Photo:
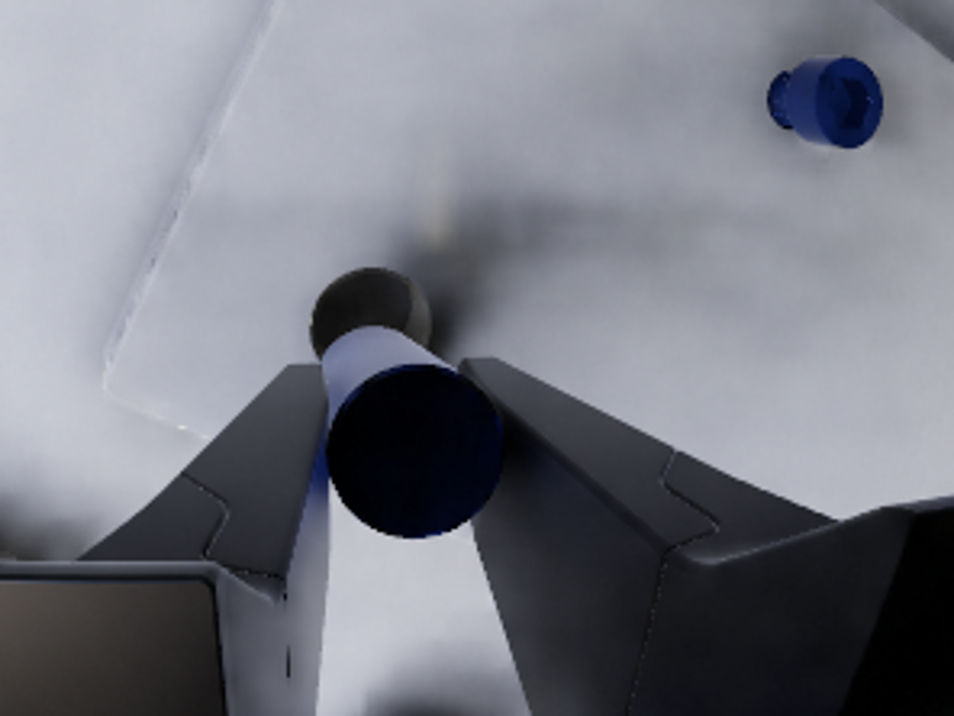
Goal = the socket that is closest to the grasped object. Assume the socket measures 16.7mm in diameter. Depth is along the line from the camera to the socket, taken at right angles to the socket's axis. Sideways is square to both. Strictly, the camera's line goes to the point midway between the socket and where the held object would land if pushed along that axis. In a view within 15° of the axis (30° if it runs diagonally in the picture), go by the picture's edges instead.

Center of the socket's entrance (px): [371, 327]
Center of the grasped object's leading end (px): [373, 384]
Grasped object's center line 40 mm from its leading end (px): [405, 435]
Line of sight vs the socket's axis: 17 deg
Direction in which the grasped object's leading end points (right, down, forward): [-0.02, -0.03, 1.00]
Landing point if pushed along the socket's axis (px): [370, 379]
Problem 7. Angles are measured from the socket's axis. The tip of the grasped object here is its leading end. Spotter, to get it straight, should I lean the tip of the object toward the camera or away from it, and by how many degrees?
Toward the camera, 11°
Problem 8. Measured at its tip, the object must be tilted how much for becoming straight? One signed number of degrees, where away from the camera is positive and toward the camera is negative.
-11°
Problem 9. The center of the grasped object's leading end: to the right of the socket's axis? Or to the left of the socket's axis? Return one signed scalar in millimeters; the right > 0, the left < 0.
-3.6
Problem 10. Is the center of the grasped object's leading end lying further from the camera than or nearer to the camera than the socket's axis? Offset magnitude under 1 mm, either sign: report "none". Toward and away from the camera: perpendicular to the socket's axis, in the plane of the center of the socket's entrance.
Further
